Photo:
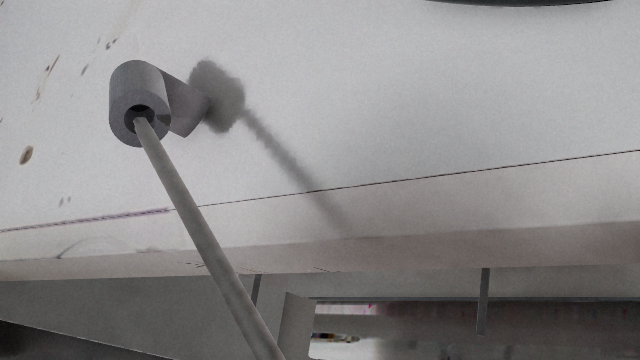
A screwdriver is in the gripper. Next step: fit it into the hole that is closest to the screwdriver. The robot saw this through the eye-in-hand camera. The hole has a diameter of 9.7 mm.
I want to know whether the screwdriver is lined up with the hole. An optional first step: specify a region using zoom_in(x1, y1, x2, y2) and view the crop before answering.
zoom_in(100, 50, 210, 160)
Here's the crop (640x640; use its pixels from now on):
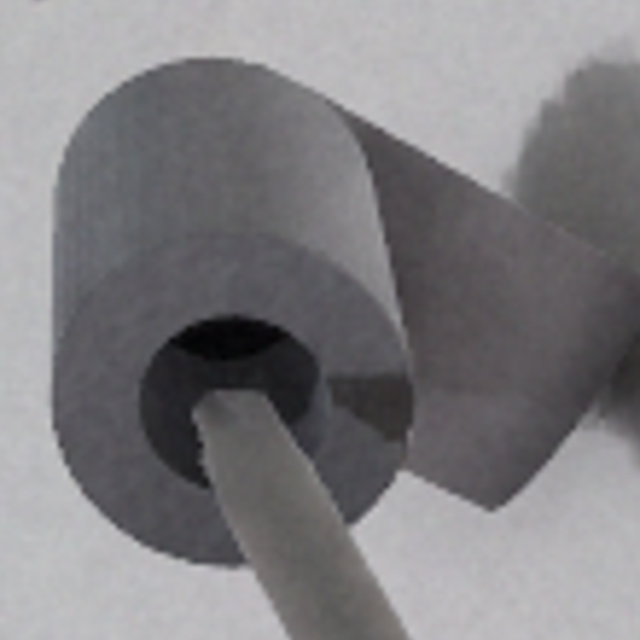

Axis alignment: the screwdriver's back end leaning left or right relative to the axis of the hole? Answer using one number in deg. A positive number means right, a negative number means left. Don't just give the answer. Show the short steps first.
Leading end at (214, 394)
20 mm back along its center line: (317, 581)
If it were straight, that would be at (226, 534)
The difference has a component of 86.6 px right
At about 22.12 px/mm, that's 86.6 / 22.12 = 3.9 mm
Its back end leans asin(3.9 / 20) = 11° that way, so its leading end points left
=> 11

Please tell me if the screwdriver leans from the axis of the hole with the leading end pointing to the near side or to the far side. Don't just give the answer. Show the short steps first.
Leading end at (214, 394)
20 mm back along its center line: (317, 581)
If it were straight, that would be at (226, 534)
The difference has a component of 58.0 px to the far side
At about 20.16 px/mm, that's 58.0 / 20.16 = 2.9 mm
Its back end leans asin(2.9 / 20) = 8° that way, so its leading end points to the near side
=> Near side

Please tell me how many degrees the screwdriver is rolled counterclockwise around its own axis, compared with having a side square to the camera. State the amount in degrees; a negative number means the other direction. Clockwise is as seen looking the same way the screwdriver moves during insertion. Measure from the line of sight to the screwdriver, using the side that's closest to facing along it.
-15

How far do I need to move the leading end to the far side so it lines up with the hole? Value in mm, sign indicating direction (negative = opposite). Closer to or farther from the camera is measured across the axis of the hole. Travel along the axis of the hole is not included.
2.6

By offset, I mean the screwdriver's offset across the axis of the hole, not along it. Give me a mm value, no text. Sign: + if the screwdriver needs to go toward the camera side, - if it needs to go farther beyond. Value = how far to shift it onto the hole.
-2.6
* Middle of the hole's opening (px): (235, 405)
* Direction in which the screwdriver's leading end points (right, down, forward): [-0.43, -0.50, 0.75]
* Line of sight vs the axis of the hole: 19°
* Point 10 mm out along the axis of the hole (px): (241, 470)
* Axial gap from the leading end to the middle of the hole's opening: 5.7 mm
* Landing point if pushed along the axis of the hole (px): (211, 358)
